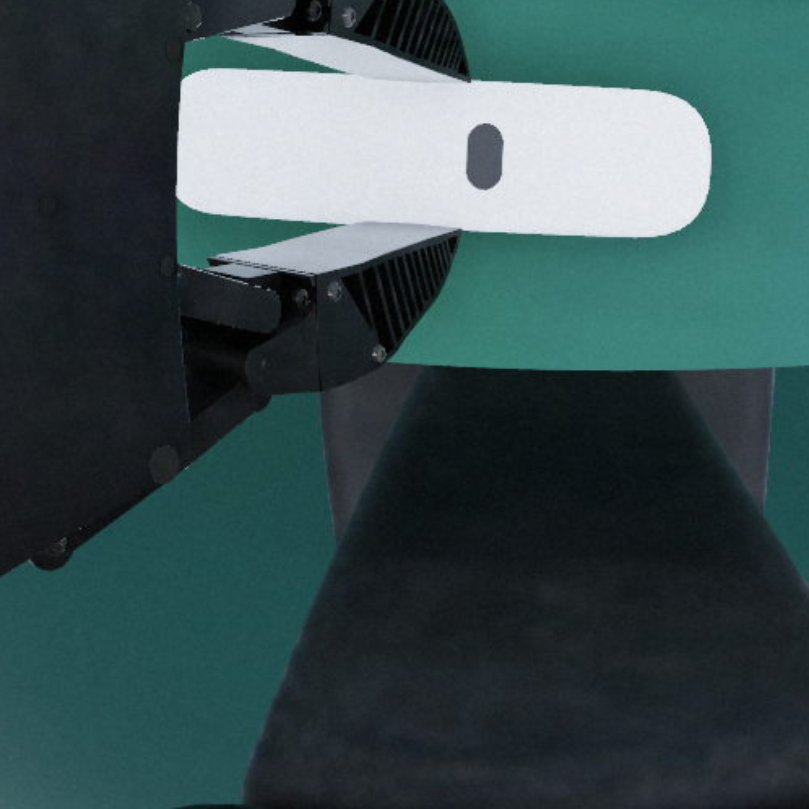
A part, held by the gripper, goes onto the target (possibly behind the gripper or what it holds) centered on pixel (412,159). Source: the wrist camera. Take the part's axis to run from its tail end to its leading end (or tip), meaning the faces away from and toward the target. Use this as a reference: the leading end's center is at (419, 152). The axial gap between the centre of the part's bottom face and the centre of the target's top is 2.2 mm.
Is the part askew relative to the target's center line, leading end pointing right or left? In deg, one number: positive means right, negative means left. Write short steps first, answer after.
Leading end at (419, 152)
10 mm back along its center line: (412, 153)
If it were straight, that would be at (412, 154)
The difference has a component of 0.7 px left
At about 3.88 px/mm, that's 0.7 / 3.88 = 0.2 mm
Its tail end leans asin(0.2 / 10) = 1° that way, so its leading end points right
Answer: 1

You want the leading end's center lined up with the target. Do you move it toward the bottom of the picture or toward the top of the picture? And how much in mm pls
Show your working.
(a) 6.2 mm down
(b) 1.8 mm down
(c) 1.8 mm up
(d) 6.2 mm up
Leading end at (419, 152), target at (412, 159)
Gap along the axis ≈ 2.2 mm
Pushed straight on, it lands at (420, 152)
Its miss has a component of 6.7 px toward the top of the picture
Scale that way ≈ 3.8 px/mm
Offset = 6.7 / 3.8 = 1.8 mm
Answer: b

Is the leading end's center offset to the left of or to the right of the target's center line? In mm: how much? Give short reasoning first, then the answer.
Leading end at (419, 152), target at (412, 159)
Gap along the axis ≈ 2.2 mm
Pushed straight on, it lands at (420, 152)
Its miss has a component of 8.1 px right
Scale that way ≈ 3.65 px/mm
Offset = 8.1 / 3.65 = 2.2 mm
Answer: Right, 2.2 mm

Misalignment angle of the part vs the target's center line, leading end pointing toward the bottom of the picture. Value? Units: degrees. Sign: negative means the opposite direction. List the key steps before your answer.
Leading end at (419, 152)
10 mm back along its center line: (412, 153)
If it were straight, that would be at (412, 154)
The difference has a component of 0.9 px toward the top of the picture
At about 4.05 px/mm, that's 0.9 / 4.05 = 0.2 mm
Its tail end leans asin(0.2 / 10) = 1° that way, so its leading end points toward the bottom of the picture
Answer: 1
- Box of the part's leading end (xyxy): [166, 69, 708, 236]
